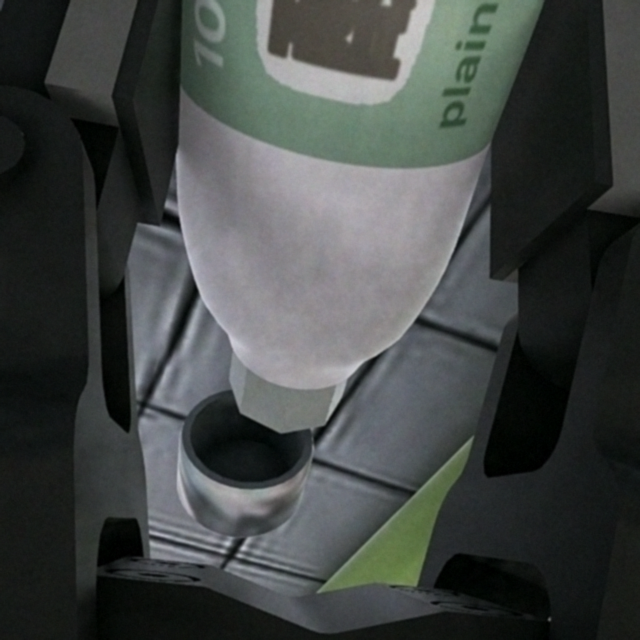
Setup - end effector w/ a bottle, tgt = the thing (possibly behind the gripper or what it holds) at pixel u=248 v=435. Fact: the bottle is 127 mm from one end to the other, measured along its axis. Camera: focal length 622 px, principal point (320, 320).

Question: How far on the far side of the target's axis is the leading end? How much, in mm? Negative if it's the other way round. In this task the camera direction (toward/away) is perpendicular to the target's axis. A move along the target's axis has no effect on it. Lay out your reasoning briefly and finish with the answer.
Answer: Leading end at (285, 388), target at (248, 435)
Gap along the axis ≈ 12.7 mm
Pushed straight in, it lands at (277, 436)
Its miss has a component of 3.5 px away from the camera
Scale that way ≈ 4.06 px/mm
Offset = 3.5 / 4.06 = 0.9 mm
Final answer: 0.9
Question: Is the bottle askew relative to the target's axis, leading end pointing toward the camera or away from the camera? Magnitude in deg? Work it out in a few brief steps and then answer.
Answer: If it were straight, the bottle would be seen about 46° from end-on
It's seen about 42° from end-on
Its rear end leans 46 - 42 = 4° toward the camera, so its leading end points away from the camera
Final answer: 4° away
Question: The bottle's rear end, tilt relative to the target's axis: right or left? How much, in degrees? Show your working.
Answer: Leading end at (285, 388)
50 mm back along its center line: (338, 120)
If it were straight, that would be at (335, 109)
The difference has a component of 4.0 px right
At about 7.93 px/mm, that's 4.0 / 7.93 = 0.5 mm
Its rear end leans asin(0.5 / 50) = 1° that way, so its leading end points left
Final answer: 1° right
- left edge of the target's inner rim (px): (190, 427)
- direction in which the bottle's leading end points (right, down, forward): [-0.17, 0.74, 0.65]
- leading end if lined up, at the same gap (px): (255, 387)
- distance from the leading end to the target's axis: 5.4 mm
